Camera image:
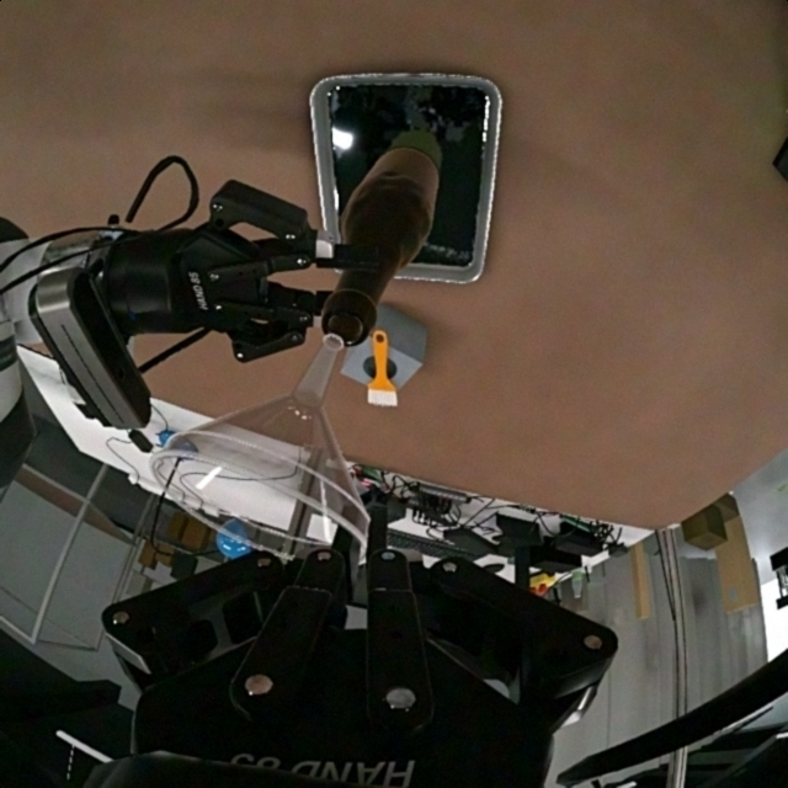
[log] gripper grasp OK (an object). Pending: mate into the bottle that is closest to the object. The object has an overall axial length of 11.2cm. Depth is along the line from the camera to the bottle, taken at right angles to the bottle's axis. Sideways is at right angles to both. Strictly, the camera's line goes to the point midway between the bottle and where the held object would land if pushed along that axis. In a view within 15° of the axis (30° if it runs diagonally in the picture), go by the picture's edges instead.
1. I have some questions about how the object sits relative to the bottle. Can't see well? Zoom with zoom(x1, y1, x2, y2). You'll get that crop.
zoom(270, 290, 400, 420)
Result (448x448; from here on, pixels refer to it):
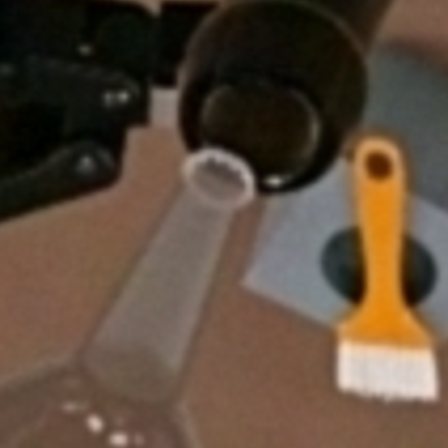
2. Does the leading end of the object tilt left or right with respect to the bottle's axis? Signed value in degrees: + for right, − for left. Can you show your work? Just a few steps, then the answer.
Leading end at (220, 176)
50 mm back along its center line: (111, 408)
If it were straight, that would be at (133, 411)
The difference has a component of 21.6 px left
At about 7.04 px/mm, that's 21.6 / 7.04 = 3.1 mm
Its tail end leans asin(3.1 / 50) = 4° that way, so its leading end points right
Answer: 4
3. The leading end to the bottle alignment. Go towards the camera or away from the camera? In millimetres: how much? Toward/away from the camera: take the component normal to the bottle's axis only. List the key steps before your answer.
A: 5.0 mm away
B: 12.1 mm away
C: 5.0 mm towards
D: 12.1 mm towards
Leading end at (220, 176), bottle at (257, 132)
Gap along the axis ≈ 7.9 mm
Pushed straight in, it lands at (231, 146)
Its miss has a component of 22.2 px away from the camera
Scale that way ≈ 4.42 px/mm
Offset = 22.2 / 4.42 = 5.0 mm
Answer: C
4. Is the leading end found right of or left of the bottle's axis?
left
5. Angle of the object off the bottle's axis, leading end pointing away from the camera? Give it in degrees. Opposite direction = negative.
-2
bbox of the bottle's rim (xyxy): [199, 84, 315, 177]
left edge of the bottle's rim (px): (201, 111)
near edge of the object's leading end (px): (229, 151)
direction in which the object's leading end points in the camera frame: [0.21, -0.74, 0.64]
